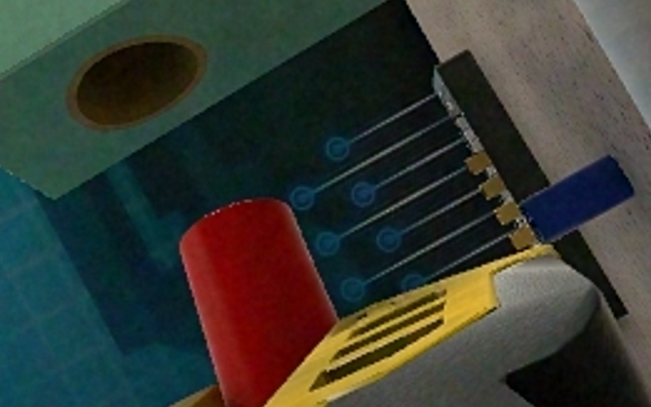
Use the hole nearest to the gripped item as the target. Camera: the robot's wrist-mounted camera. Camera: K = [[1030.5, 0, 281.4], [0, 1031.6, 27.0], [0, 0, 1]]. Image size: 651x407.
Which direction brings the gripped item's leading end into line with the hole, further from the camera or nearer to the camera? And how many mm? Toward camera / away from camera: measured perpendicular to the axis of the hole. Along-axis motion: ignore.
9.2 mm nearer

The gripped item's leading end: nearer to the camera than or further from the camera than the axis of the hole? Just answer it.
further

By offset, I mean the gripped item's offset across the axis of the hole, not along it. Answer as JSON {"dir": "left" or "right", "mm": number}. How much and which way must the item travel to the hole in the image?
{"dir": "left", "mm": 4.2}

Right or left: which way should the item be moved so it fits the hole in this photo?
left

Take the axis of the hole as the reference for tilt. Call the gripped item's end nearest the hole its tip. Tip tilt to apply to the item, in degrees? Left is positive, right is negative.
+4°

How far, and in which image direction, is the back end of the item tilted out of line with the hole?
4° to the left
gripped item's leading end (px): x=236, y=230
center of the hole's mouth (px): x=136, y=83
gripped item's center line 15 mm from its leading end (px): x=273, y=336
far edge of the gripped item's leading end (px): x=245, y=253
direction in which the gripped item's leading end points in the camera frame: [-0.33, -0.75, 0.57]
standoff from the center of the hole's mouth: 21.3 mm
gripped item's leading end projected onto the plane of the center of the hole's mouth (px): x=179, y=104
